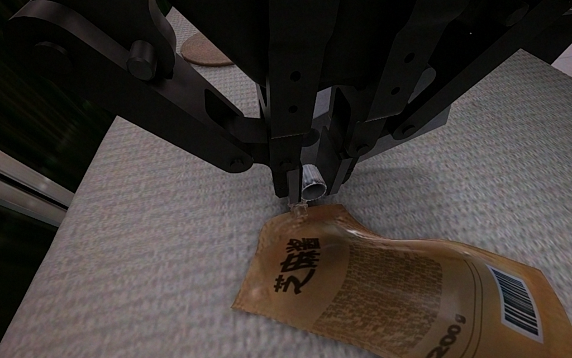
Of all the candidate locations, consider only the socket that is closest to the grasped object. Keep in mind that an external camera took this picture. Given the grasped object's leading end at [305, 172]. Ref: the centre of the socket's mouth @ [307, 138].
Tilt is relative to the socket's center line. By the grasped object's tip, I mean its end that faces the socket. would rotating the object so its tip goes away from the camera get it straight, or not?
no
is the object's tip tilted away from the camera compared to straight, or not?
yes
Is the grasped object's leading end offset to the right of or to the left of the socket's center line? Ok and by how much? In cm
0.92 cm left
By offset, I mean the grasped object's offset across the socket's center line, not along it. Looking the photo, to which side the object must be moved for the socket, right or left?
Right
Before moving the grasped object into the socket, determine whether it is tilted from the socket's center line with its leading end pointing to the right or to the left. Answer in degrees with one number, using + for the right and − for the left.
-3
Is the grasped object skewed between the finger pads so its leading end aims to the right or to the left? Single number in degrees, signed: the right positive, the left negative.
0
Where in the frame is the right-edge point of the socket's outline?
[319, 133]
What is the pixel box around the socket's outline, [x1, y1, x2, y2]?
[295, 128, 319, 147]
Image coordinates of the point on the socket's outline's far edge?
[310, 145]
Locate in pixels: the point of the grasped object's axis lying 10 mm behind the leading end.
[310, 184]
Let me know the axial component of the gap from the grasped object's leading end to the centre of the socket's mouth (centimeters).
2.69
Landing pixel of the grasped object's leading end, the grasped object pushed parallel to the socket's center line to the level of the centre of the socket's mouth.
[295, 142]
